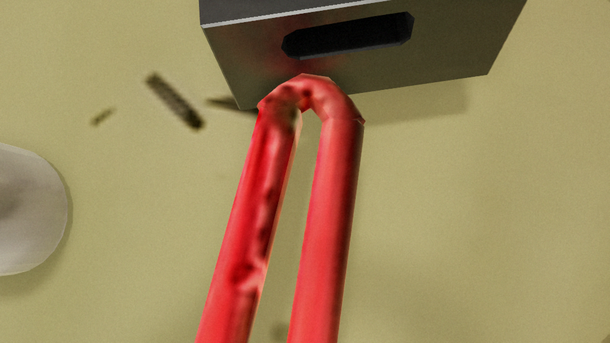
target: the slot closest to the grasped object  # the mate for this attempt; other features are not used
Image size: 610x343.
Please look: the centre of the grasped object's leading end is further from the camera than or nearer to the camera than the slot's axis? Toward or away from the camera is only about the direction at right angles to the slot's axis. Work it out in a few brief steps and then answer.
Leading end at [316, 77], slot at [346, 37]
Gap along the axis ≈ 1.0 mm
Pushed straight in, it lands at [316, 73]
Its miss has a component of 29.8 px further from the camera
Scale that way ≈ 2.77 px/mm
Offset = 29.8 / 2.77 = 10.8 mm
Final answer: Further
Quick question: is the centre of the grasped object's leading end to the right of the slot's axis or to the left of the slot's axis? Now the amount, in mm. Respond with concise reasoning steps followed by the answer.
Leading end at [316, 77], slot at [346, 37]
Gap along the axis ≈ 1.0 mm
Pushed straight in, it lands at [316, 73]
Its miss has a component of 35.5 px to the left
Scale that way ≈ 5.16 px/mm
Offset = 35.5 / 5.16 = 6.9 mm
Final answer: 6.9 mm left
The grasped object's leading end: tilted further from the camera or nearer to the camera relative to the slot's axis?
Further
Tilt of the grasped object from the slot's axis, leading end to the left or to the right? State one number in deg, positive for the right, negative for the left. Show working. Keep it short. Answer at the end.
Leading end at [316, 77]
30 mm back along its center line: [287, 216]
If it were straight, that would be at [337, 219]
The difference has a component of 47.7 px to the left
At about 5.41 px/mm, that's 47.7 / 5.41 = 8.8 mm
Its back end leans asin(8.8 / 30) = 17° that way, so its leading end points to the right
Final answer: 17
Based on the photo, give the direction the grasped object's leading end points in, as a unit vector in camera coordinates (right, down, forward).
[0.19, -0.92, 0.36]
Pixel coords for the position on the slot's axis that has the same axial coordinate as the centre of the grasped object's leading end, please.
[347, 42]
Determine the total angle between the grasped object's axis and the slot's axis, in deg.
18
